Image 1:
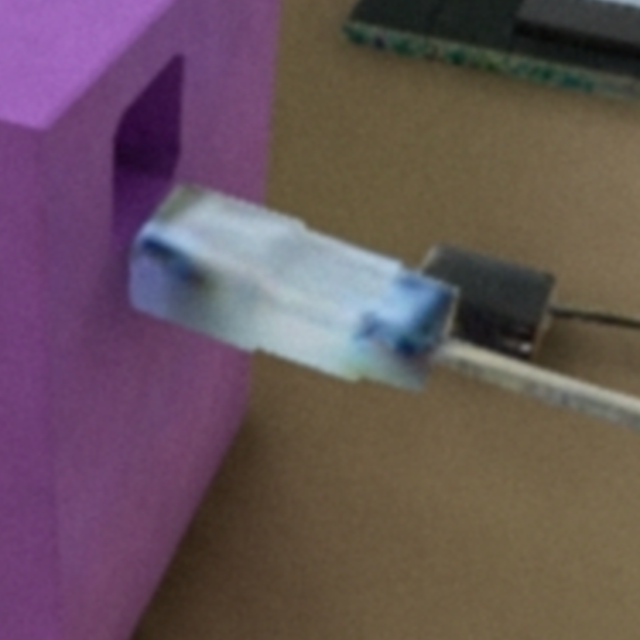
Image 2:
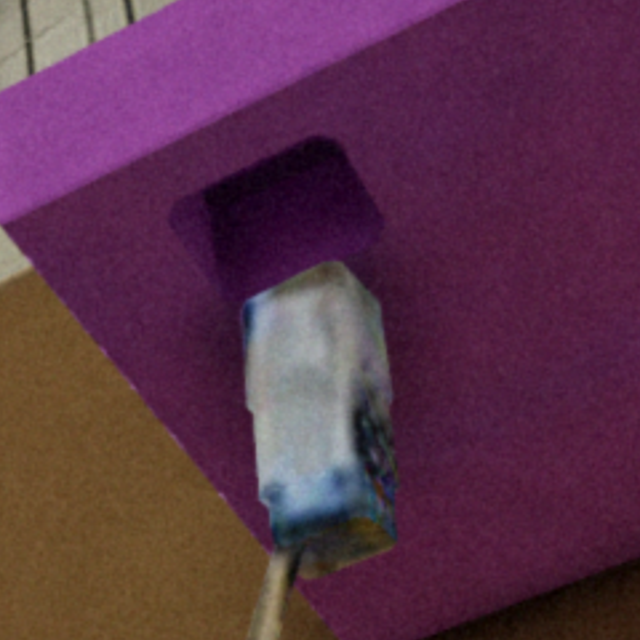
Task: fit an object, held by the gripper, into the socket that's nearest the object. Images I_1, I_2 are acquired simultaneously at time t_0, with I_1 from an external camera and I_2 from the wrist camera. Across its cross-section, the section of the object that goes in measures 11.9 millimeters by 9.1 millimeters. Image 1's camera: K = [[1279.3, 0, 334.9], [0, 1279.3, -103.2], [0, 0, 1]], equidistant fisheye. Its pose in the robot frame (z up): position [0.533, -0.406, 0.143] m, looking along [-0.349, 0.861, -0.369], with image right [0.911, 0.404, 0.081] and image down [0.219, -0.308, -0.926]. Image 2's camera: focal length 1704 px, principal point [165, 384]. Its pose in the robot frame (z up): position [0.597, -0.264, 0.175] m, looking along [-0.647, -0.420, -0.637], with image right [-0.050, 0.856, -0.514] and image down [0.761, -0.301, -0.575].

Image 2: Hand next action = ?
Tilt the object's rear end 3.0° to the right and 3.0° toward the viewer, pivoting on its leading end. Turn it 7.9° clockwise, as seen from its rear end. Shift the object 10 mm toward the viewer. Then guide it straight in.
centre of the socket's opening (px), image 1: [149, 149]
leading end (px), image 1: [154, 242]
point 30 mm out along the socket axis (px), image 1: [460, 218]
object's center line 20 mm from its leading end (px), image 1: [348, 303]
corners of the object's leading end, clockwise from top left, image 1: [179, 173], [178, 240], [128, 311], [127, 244]
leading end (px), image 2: [308, 301]
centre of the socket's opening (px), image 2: [277, 222]
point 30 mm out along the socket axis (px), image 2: [325, 455]
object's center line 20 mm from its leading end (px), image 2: [331, 460]
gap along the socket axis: 1 mm
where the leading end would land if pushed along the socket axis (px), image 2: [306, 291]
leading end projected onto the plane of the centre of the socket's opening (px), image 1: [141, 238]
